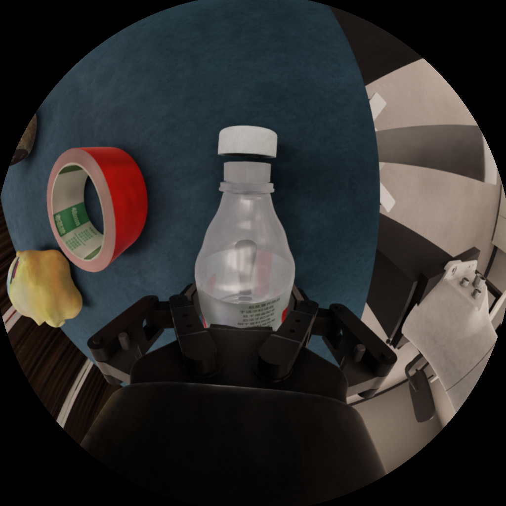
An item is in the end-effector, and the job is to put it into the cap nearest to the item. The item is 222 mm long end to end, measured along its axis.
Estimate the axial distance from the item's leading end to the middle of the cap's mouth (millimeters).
4 mm
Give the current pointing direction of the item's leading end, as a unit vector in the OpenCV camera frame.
[0.04, -0.90, -0.44]
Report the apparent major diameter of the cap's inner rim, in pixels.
51 px
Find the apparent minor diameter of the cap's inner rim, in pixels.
3 px
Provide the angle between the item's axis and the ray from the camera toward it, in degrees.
87.3 deg
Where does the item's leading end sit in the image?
(247, 162)
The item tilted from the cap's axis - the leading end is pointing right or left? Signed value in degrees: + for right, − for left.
-1.4
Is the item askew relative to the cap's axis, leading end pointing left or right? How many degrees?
Left, 1.4 deg
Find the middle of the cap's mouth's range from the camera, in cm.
10.3 cm
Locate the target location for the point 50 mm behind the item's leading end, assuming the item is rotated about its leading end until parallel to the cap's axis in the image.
(243, 242)
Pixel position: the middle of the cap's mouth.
(246, 155)
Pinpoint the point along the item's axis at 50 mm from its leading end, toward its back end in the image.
(245, 243)
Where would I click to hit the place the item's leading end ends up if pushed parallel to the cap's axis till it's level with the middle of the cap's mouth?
(247, 155)
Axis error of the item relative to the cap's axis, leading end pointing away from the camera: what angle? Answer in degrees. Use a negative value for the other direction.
1.3
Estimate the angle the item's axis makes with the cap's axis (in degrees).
1.9 deg
